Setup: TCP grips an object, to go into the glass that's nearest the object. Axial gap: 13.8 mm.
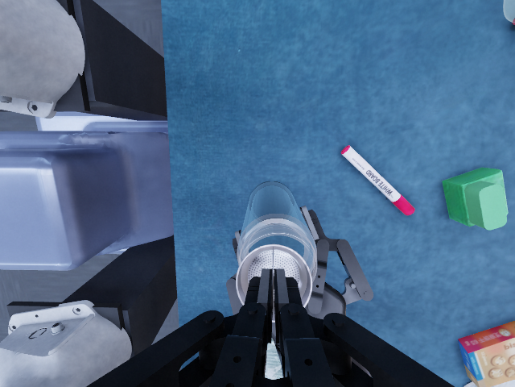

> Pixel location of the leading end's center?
[273, 276]
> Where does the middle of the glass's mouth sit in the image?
[278, 268]
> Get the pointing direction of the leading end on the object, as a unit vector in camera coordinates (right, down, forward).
[0.06, 0.05, 1.00]
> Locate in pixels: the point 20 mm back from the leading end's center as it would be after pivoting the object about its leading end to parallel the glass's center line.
[274, 294]
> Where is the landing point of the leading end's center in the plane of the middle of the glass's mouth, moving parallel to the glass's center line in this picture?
[272, 266]
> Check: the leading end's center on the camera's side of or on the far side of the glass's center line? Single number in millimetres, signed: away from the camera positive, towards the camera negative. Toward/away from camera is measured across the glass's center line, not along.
-2.4
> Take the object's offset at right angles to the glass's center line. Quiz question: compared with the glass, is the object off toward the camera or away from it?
Toward it
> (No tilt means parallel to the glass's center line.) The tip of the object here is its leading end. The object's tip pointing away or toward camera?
away
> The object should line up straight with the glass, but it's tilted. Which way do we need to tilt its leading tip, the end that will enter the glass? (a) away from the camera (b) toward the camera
b
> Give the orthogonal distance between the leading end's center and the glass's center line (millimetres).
4.6
